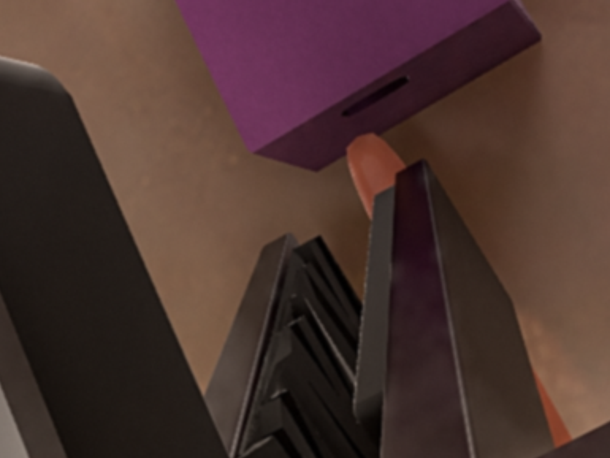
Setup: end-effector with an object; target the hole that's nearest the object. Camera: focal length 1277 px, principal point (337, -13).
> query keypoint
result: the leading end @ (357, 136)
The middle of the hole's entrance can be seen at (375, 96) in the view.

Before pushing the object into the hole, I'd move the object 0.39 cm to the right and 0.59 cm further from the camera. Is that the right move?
No. That move goes the wrong way. Tilt the object's back end 3 deg to the left and 9 deg nearer to the camera, pivoting on its leading end. Move the object 0.39 cm to the right and 0.59 cm nearer to the camera. Then push it straight in.
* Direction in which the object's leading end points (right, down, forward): [-0.50, -0.84, 0.19]
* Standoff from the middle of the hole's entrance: 0.16 cm
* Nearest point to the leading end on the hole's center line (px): (382, 109)
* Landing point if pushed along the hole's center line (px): (351, 124)
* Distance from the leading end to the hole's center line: 0.71 cm
